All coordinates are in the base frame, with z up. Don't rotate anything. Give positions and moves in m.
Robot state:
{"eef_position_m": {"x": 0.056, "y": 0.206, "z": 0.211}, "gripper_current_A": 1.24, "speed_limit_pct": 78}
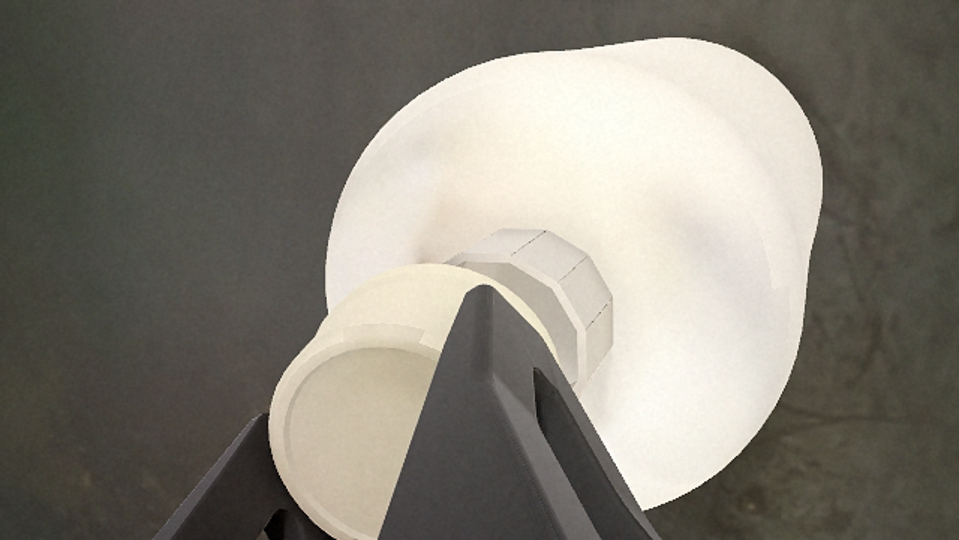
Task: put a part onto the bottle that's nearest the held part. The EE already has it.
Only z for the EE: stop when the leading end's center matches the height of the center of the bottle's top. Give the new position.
{"x": 0.056, "y": 0.206, "z": 0.208}
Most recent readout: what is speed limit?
78%
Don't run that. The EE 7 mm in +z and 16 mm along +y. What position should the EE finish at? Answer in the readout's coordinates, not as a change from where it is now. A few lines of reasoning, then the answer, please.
Now at {"x": 0.056, "y": 0.206, "z": 0.211}
Move by {"x": 0.000, "y": 0.016, "z": 0.007}
x: 0.056 + 0.000 = 0.056
y: 0.206 + 0.016 = 0.222
z: 0.211 + 0.007 = 0.218
So: {"x": 0.056, "y": 0.222, "z": 0.218}
